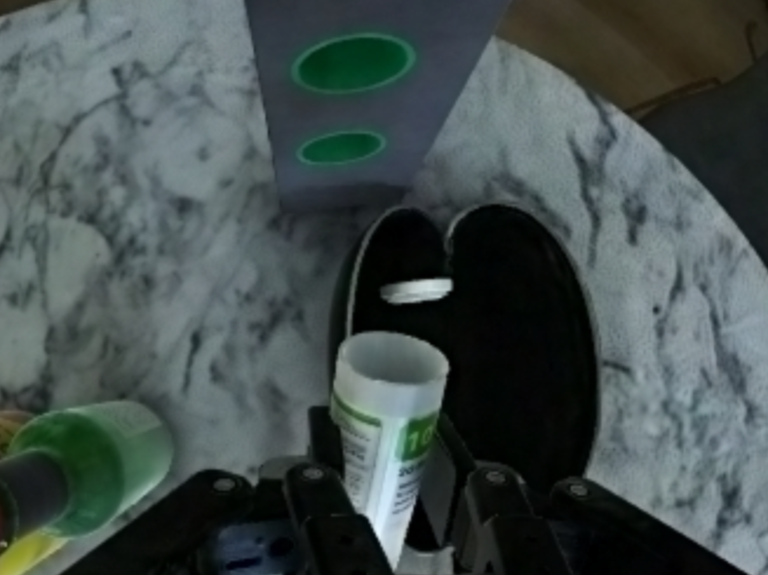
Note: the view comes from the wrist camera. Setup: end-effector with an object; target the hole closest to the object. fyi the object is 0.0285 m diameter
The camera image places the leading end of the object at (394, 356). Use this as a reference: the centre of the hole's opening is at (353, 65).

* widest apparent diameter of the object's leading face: 112 px
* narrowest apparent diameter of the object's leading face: 52 px
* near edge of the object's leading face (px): (388, 384)
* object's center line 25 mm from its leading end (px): (379, 437)
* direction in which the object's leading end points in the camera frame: [0.05, -0.85, -0.52]
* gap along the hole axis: 79.6 mm
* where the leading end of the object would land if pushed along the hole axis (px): (344, 68)
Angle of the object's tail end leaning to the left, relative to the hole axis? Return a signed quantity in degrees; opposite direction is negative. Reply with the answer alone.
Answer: 16
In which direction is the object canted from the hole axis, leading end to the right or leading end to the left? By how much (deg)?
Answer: 16 deg right
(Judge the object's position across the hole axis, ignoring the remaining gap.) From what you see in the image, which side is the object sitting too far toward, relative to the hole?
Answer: The left
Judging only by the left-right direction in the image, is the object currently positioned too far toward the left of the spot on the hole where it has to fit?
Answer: Yes
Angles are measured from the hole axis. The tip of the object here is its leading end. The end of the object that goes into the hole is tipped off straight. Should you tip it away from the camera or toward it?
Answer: away
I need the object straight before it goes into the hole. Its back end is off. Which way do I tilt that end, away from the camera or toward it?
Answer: Toward the camera.
